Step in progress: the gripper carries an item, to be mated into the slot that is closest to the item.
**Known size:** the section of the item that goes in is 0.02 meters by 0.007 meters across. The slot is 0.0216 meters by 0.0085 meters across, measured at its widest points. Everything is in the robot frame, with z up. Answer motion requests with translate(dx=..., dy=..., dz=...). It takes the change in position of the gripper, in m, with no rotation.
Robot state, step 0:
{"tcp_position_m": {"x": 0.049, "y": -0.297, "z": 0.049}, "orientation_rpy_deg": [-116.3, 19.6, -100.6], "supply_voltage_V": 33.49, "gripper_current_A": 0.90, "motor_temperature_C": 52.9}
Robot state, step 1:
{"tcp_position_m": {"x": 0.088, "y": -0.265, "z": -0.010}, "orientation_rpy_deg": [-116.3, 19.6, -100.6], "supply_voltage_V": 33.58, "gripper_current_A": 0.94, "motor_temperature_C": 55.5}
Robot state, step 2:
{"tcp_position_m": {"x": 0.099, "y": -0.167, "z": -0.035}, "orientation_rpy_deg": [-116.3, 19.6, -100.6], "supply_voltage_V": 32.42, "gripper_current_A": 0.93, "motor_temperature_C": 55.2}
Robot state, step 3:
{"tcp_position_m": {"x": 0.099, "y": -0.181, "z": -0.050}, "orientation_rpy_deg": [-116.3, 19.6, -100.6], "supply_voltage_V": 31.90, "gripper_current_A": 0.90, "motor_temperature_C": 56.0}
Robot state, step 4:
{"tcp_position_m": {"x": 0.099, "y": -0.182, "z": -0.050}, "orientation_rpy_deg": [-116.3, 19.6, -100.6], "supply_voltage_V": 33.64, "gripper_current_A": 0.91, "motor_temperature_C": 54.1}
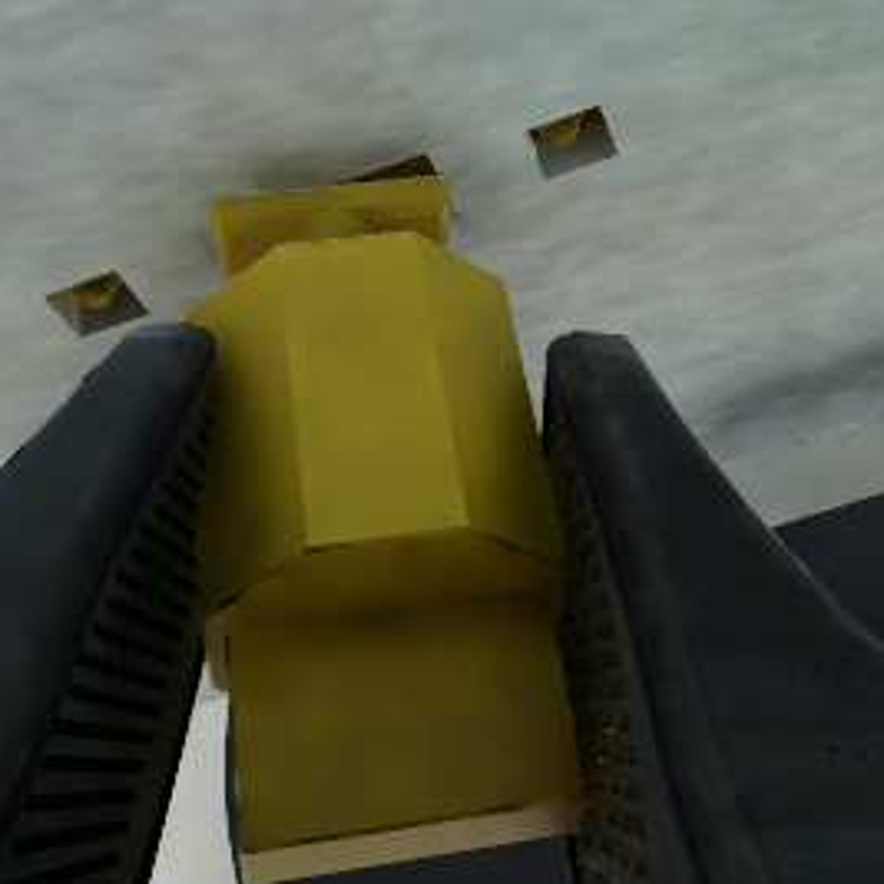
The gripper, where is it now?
{"x": 0.099, "y": -0.182, "z": -0.050}

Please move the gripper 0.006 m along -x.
translate(dx=-0.006, dy=0.000, dz=0.000)
